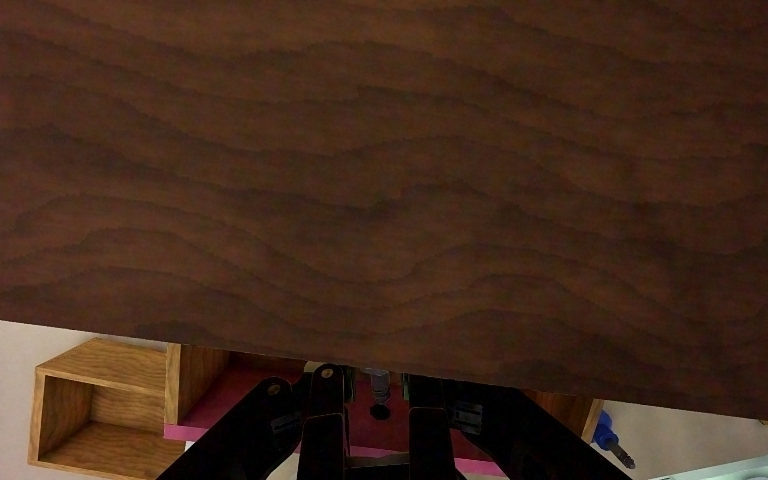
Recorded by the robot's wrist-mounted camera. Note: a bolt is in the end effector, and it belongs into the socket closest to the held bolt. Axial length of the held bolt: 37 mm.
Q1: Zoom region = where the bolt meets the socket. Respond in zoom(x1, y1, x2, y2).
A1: zoom(350, 360, 460, 470)
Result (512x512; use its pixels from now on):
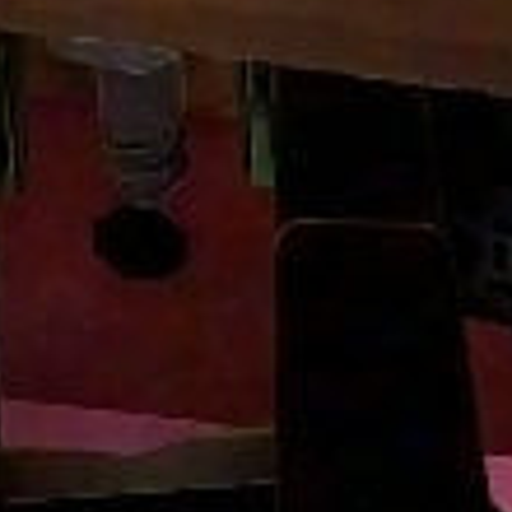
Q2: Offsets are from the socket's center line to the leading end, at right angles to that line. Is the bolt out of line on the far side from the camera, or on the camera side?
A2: On the camera side, 4 mm.
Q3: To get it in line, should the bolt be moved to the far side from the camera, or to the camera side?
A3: To the far side from the camera, 4 mm.
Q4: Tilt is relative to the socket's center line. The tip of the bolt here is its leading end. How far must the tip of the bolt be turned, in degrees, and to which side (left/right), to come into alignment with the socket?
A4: 12.8 degrees, left
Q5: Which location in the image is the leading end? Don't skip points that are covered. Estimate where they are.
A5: (148, 195)
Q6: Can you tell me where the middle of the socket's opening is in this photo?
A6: (141, 236)
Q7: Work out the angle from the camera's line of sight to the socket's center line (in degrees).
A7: 49.8
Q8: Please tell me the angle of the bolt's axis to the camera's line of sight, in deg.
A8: 50.0
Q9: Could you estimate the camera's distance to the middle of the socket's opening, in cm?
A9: 18.7 cm
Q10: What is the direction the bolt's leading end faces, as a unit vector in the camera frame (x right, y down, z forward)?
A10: [0.06, 0.98, 0.18]
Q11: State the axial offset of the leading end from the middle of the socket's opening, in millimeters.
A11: 9
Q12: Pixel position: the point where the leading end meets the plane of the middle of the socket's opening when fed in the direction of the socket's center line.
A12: (136, 263)
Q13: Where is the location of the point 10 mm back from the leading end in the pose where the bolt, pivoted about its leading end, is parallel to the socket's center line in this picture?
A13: (163, 119)
